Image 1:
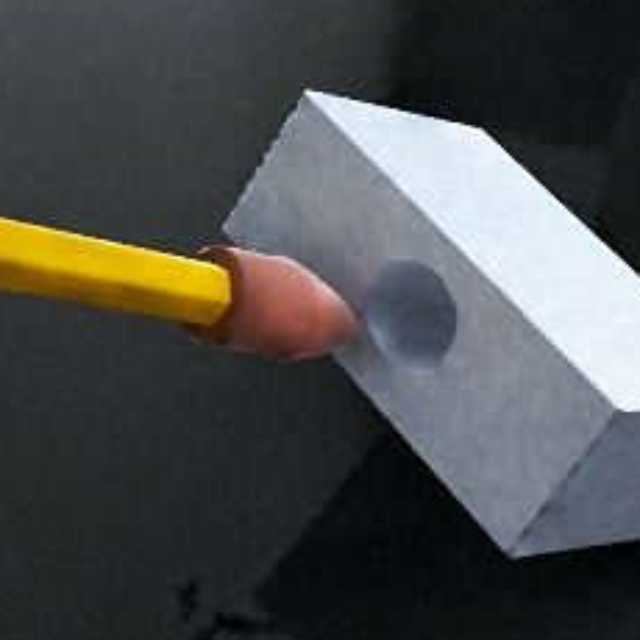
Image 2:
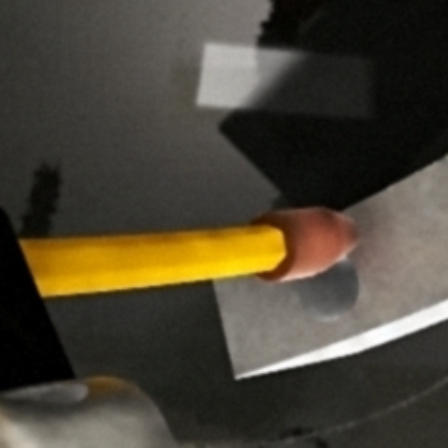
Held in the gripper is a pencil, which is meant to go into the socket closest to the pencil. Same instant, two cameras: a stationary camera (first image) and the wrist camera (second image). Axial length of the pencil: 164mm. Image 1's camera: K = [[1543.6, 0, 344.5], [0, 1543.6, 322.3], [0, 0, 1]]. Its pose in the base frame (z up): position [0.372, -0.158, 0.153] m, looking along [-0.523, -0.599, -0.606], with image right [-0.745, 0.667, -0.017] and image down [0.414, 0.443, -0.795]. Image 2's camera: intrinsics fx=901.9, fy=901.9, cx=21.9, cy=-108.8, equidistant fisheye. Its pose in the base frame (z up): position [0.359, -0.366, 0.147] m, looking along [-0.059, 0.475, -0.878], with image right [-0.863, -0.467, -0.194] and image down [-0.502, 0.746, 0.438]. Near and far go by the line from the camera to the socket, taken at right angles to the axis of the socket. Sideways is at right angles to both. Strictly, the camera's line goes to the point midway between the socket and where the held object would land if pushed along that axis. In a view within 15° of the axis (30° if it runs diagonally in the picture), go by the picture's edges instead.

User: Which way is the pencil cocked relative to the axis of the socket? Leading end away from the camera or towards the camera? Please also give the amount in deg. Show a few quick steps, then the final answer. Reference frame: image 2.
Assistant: If it were straight, the pencil would be seen about 39° from end-on
It's seen about 33° from end-on
Its rear end leans 39 - 33 = 6° towards the camera, so its leading end points away from the camera
So: away, 6°

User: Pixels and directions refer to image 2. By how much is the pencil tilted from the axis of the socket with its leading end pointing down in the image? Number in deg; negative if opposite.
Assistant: -2

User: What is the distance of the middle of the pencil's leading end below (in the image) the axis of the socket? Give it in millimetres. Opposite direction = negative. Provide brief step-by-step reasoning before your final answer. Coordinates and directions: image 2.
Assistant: Leading end at (342,237), socket at (327,287)
Gap along the axis ≈ 1.5 mm
Pushed straight in, it lands at (347,236)
Its miss has a component of 47.5 px up in the image
Scale that way ≈ 5.33 px/mm
Offset = 47.5 / 5.33 = 8.9 mm
So: -8.9

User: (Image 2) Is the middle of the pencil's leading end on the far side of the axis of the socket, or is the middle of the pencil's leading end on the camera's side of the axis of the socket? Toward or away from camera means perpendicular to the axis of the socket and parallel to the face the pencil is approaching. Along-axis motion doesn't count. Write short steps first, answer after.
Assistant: Image 2: leading end at (342,237), socket at (327,287)
Image 1: leading end at (336,318), socket at (410,314)
Let g be the gap along the axis, d the offset away from image 2's camera, and s the offset downward in image 2
s ≈ -8.9 mm
In image 2 it looks -3.7 mm out along the axis: 0.64 g + 0.77 d + 0.03 s = -3.7
In image 1 it looks 9.3 mm out along the axis: 0.61 g - 0.5 d - 0.62 s = 9.3
Solving: g = 1.5 mm, d = -5.7 mm
So: camera's side
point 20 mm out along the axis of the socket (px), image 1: (302,307)
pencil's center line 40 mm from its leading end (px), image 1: (91,271)
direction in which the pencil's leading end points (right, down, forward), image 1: [0.66, 0.13, 0.74]
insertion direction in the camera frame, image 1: [0.64, 0.03, 0.77]
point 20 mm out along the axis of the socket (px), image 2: (252,297)
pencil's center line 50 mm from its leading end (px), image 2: (147,259)
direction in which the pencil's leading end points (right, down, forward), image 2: [0.80, 0.21, 0.57]
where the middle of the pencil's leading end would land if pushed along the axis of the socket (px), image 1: (344,319)

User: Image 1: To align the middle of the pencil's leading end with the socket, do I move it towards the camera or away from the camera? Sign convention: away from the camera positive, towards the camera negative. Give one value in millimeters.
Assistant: -10.5
